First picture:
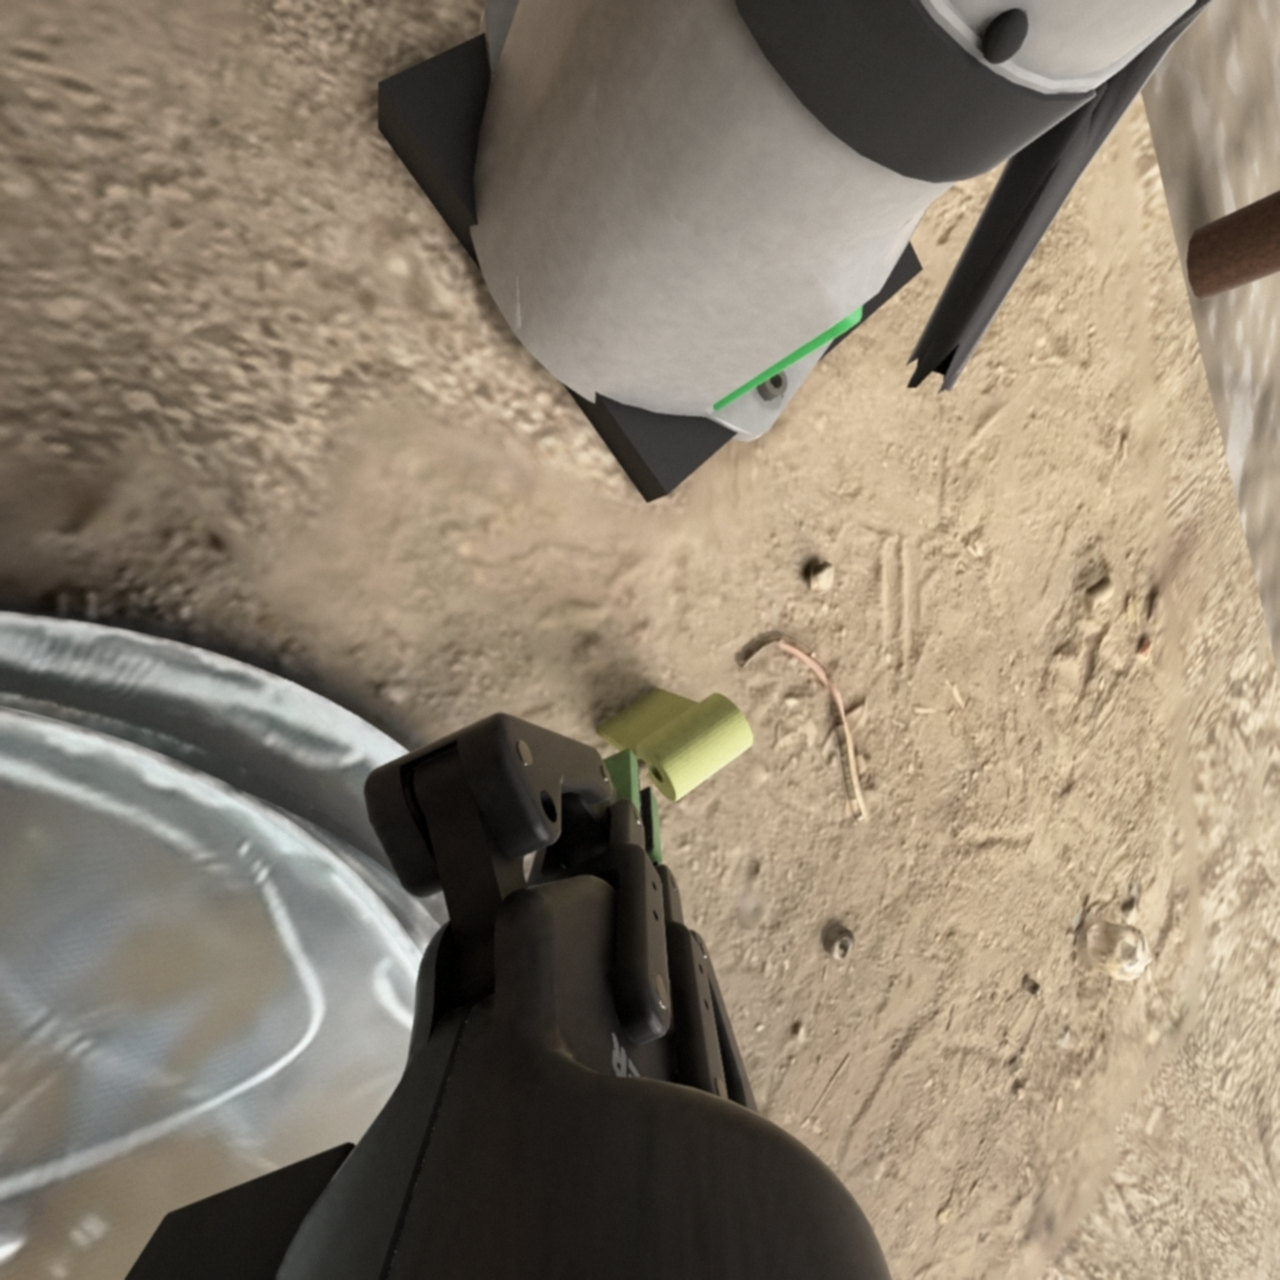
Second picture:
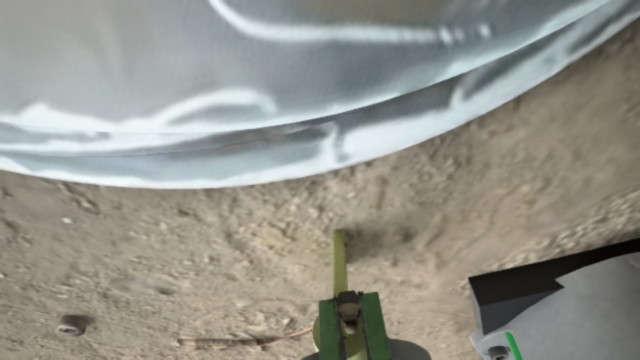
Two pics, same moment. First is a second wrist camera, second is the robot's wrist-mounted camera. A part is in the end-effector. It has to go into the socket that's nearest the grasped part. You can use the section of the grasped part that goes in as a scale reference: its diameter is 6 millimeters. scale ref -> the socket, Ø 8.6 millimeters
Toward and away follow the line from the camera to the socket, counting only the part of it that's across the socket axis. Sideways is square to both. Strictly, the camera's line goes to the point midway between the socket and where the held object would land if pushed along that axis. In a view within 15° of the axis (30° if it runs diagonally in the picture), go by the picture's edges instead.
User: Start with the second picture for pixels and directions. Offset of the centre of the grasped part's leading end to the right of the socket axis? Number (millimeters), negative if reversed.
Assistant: +5.0
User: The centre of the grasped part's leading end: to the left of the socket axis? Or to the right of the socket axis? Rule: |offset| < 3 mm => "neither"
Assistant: right
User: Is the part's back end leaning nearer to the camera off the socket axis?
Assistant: yes
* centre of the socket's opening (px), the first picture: (655, 772)
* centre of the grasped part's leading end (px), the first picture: (644, 765)
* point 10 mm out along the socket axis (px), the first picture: (633, 788)
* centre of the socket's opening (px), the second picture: (339, 331)
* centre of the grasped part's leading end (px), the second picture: (351, 327)
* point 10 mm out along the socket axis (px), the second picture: (337, 320)
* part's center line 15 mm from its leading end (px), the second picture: (349, 313)
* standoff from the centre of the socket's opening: 2.5 mm
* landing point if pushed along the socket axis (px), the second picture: (351, 329)
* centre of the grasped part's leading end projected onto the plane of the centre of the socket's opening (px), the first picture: (650, 761)
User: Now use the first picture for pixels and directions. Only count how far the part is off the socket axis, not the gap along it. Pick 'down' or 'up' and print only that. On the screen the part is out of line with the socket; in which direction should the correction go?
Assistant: down
